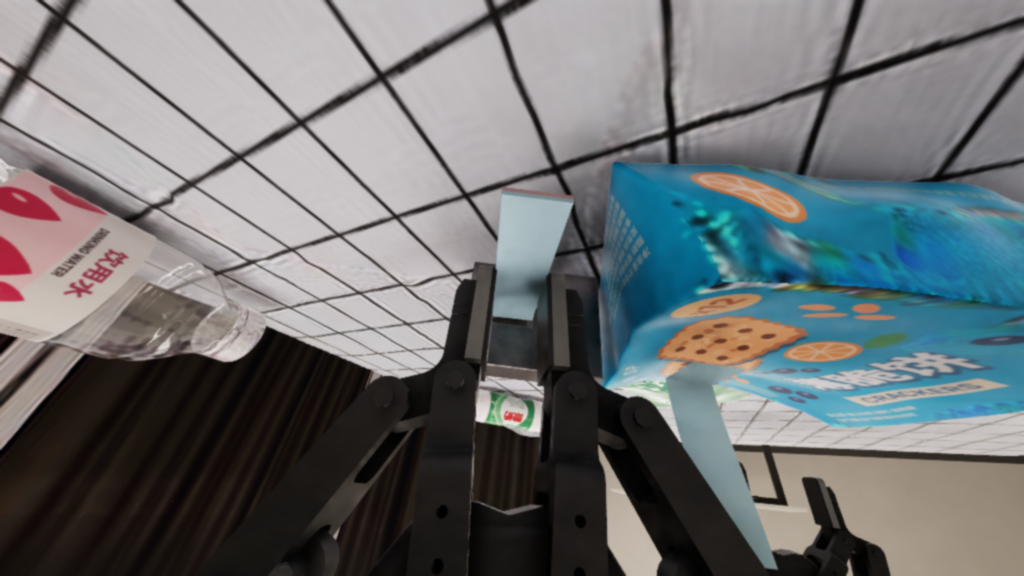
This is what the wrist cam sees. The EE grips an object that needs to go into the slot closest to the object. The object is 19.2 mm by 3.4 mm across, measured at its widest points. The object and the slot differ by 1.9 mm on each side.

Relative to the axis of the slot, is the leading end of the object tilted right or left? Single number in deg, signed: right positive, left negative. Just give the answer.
-1
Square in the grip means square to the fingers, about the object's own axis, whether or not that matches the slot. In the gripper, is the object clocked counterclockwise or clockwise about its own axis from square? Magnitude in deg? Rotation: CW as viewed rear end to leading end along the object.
clockwise, 1°
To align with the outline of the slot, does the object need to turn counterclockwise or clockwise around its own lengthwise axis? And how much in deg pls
clockwise, 1°
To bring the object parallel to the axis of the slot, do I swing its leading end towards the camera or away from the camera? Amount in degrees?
towards, 2°
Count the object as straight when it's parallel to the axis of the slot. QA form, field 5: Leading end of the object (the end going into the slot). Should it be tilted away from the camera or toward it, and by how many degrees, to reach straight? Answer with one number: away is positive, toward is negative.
-2°
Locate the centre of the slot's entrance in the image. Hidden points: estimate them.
x=505, y=316
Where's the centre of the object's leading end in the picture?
x=512, y=315
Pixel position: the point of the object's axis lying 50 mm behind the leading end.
x=525, y=253
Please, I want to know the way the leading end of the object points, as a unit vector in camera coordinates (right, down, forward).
[-0.09, 0.49, 0.87]
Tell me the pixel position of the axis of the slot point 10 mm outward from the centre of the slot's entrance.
x=506, y=306
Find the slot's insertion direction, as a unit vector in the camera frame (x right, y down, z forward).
[-0.07, 0.53, 0.84]
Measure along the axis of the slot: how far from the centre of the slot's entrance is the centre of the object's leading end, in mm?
2.1 mm
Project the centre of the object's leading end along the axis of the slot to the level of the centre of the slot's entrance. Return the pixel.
x=512, y=317
